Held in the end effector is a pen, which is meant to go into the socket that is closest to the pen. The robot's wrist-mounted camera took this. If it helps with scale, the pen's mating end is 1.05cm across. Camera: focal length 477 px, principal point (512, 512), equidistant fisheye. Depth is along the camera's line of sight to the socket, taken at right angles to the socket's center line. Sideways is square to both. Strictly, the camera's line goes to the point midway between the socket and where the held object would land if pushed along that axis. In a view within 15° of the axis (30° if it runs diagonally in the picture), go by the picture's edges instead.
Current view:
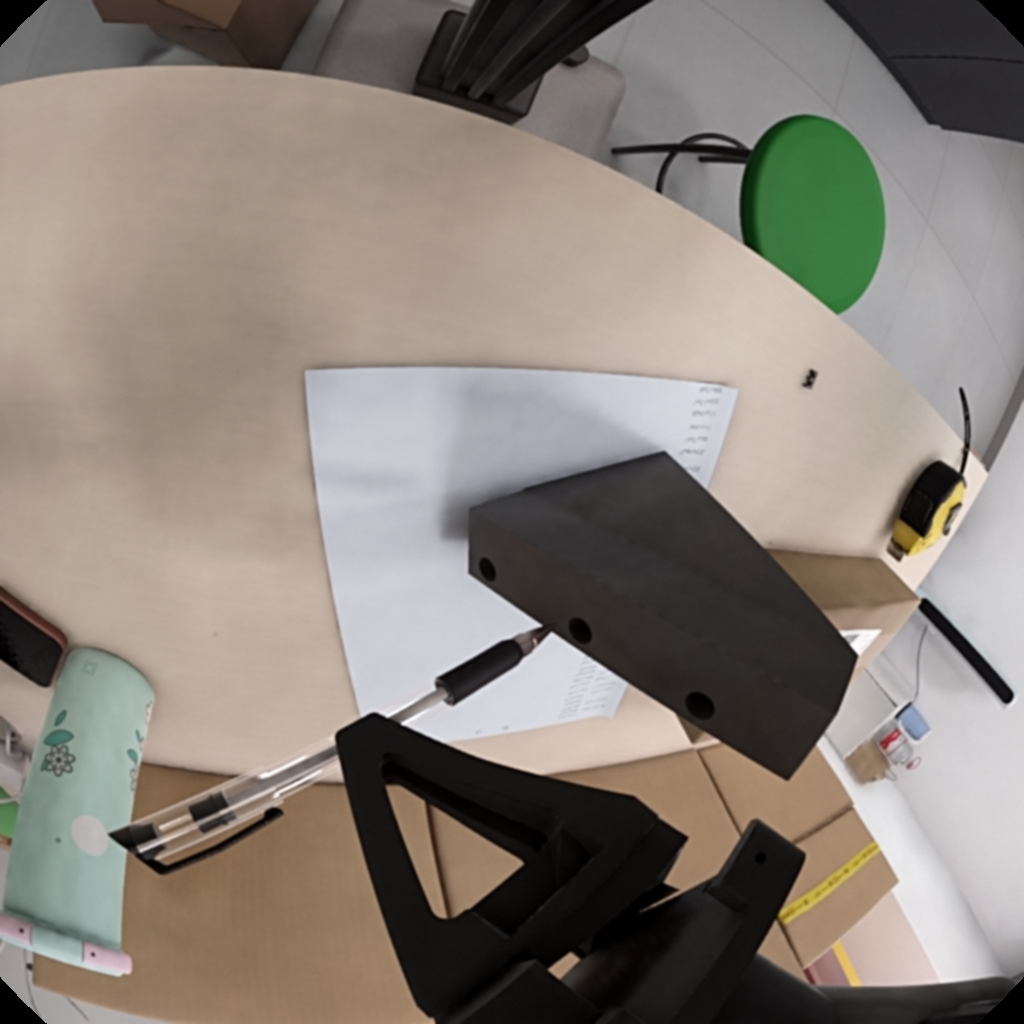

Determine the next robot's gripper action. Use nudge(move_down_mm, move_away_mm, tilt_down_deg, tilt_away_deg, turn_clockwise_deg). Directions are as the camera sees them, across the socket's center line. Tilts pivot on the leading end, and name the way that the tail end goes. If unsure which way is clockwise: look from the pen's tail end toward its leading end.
nudge(7.3, -0.3, -1, 0, 0)
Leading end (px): (556, 623)
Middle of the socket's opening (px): (580, 630)
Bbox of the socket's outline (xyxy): [568, 617, 592, 644]
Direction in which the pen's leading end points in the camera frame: [0.72, -0.28, 0.64]
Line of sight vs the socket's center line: 50°
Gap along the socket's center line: 7.2 mm
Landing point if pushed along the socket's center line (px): (569, 615)
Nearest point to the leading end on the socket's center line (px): (567, 639)
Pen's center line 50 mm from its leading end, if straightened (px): (449, 685)
